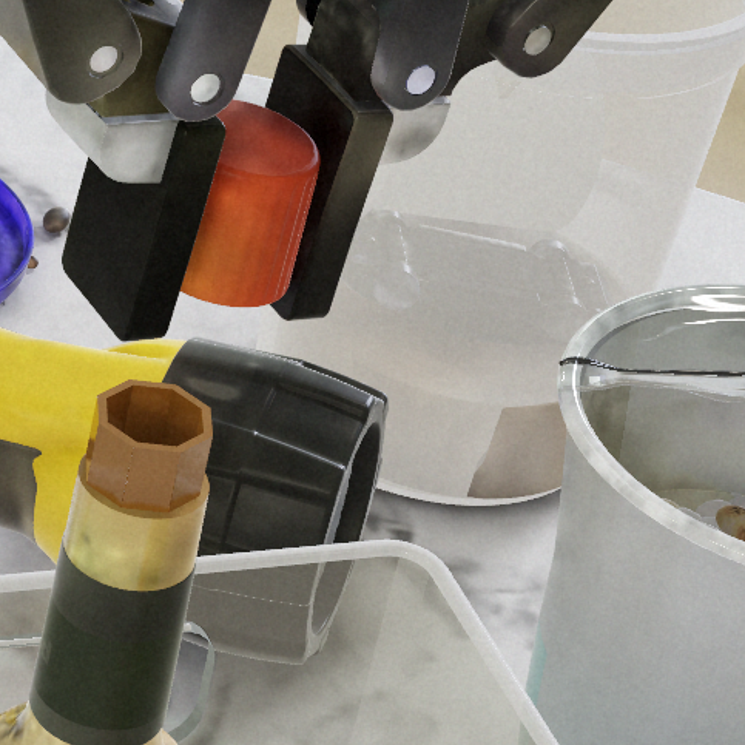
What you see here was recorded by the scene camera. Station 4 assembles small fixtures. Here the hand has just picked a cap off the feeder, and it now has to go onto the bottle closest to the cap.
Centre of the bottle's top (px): (154, 415)
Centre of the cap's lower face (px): (212, 263)
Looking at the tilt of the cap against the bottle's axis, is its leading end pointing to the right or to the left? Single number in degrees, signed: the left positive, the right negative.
6
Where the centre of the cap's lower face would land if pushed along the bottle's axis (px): (174, 438)
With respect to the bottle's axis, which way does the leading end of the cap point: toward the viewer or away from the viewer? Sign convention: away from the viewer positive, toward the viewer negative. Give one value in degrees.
-2
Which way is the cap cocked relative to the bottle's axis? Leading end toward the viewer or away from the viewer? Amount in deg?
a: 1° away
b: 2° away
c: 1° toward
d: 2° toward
d
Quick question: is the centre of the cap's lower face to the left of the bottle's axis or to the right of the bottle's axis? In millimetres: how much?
Right, 3.7 mm
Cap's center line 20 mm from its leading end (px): (250, 149)
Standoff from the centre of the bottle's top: 32.2 mm
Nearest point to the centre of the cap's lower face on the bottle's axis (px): (190, 240)
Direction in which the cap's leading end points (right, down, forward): [-0.28, 0.83, 0.49]
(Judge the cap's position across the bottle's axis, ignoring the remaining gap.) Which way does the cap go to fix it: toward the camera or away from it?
Away from the camera, 4.8 mm.
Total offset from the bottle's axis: 6.1 mm
